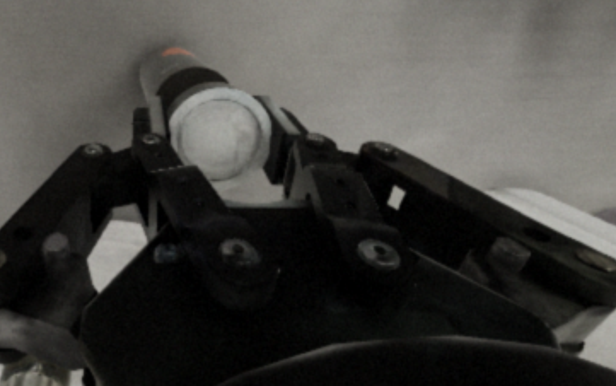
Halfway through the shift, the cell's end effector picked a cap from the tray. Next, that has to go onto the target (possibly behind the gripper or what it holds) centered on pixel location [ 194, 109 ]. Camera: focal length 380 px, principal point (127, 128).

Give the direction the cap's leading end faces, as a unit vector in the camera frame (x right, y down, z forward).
[0.02, -0.27, 0.96]
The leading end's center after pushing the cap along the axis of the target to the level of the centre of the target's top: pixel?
(196, 111)
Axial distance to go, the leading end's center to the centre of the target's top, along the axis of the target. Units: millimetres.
29.4 mm
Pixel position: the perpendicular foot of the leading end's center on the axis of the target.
(208, 129)
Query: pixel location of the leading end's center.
(211, 131)
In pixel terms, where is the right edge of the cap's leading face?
(262, 131)
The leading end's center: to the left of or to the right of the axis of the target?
Right
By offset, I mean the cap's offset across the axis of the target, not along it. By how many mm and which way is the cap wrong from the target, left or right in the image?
1.3 mm right
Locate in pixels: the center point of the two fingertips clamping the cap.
(204, 114)
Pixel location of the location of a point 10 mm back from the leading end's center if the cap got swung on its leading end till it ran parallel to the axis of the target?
(218, 140)
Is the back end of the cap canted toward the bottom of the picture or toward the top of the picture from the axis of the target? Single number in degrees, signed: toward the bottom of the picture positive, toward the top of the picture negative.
-2.9
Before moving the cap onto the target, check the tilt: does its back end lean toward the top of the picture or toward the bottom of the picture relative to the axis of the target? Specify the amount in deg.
Up, 2.9°
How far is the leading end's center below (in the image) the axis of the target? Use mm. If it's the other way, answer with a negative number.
+1.0
